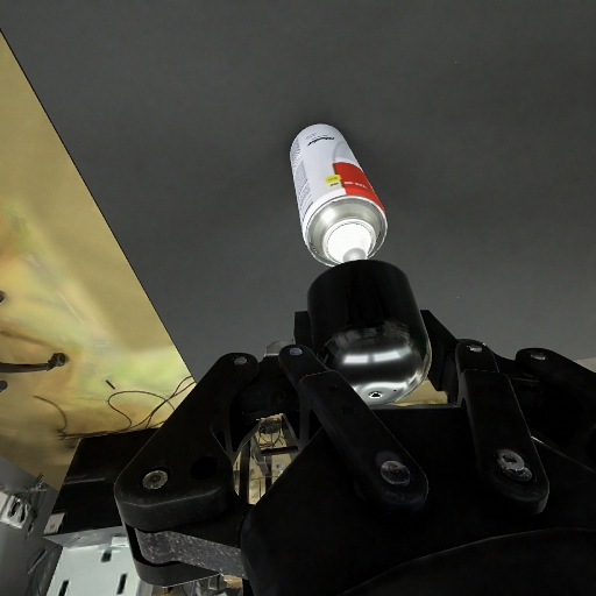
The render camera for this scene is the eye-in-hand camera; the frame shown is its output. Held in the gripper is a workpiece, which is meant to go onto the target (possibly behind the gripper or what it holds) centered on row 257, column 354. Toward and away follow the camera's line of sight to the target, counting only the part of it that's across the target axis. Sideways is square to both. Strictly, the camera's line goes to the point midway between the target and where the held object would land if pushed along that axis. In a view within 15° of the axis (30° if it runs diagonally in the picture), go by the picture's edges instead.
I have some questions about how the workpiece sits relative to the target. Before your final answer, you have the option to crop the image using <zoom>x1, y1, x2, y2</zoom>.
<zoom>280, 220, 450, 390</zoom>
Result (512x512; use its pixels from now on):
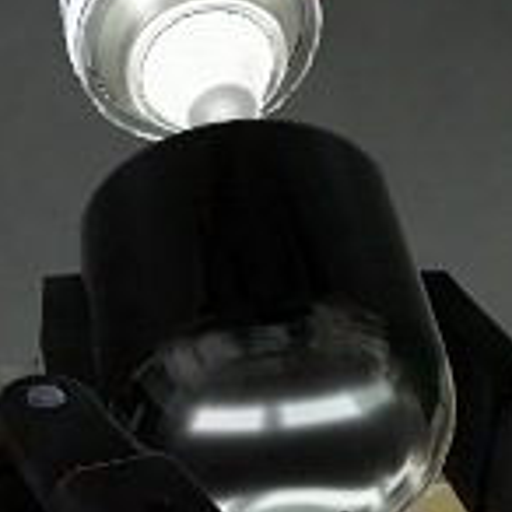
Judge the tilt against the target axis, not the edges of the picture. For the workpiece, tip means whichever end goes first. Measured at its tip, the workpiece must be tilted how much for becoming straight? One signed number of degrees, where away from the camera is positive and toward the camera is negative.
+4°
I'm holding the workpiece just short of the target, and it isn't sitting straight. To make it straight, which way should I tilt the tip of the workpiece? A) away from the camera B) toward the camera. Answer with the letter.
A
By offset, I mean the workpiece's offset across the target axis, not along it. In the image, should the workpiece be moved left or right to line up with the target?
Right
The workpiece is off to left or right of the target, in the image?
Left
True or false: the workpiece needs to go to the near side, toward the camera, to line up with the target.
True
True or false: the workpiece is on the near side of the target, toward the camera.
False
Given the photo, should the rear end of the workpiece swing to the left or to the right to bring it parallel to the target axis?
right
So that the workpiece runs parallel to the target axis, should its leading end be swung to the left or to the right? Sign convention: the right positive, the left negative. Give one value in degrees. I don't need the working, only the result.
-5
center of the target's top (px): (222, 113)
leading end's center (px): (233, 236)
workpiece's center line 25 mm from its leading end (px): (256, 357)
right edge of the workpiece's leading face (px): (393, 197)
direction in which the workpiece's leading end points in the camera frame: [-0.02, -0.74, 0.68]
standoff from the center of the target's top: 0.0285 m
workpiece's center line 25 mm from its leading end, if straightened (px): (268, 347)
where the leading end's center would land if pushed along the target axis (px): (202, 136)
